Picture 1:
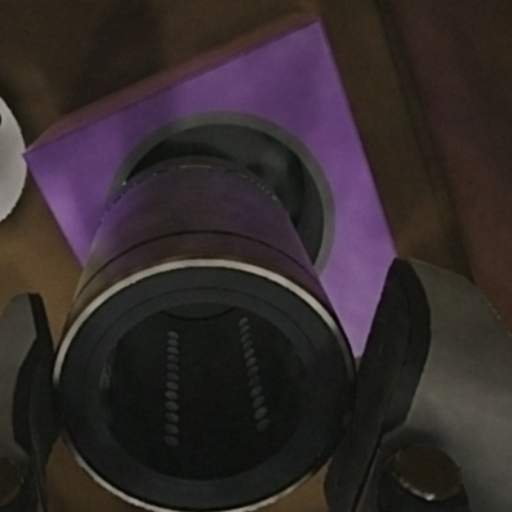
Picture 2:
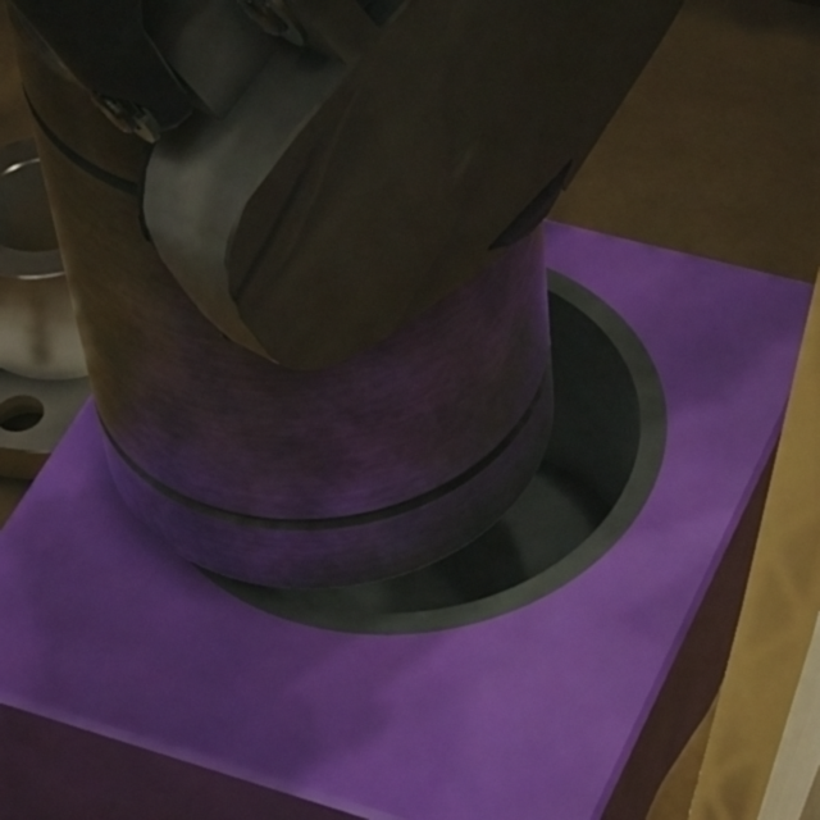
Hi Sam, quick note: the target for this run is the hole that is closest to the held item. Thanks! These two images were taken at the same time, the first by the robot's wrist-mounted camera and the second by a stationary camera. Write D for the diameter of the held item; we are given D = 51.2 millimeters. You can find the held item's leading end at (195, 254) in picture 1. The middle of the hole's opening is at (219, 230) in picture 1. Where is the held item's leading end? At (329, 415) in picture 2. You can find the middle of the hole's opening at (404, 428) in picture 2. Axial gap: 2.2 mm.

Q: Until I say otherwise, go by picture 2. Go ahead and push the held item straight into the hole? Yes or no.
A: No. Move the held item 8.3 mm right and 1.5 mm closer to the camera. Then push it straight in.
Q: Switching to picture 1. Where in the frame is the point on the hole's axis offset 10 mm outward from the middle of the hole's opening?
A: (220, 243)
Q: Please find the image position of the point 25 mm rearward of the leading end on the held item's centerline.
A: (197, 293)
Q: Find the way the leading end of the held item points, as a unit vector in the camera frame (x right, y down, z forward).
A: [-0.01, -0.44, 0.90]
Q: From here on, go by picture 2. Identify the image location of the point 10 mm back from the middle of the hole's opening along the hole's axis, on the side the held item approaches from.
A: (396, 368)
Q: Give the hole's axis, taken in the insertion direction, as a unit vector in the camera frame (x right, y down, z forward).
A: [0.08, 0.67, 0.74]
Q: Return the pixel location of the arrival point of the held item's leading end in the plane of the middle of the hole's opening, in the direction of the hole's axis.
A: (331, 428)
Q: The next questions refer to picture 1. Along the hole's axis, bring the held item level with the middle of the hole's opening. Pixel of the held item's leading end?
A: (195, 251)
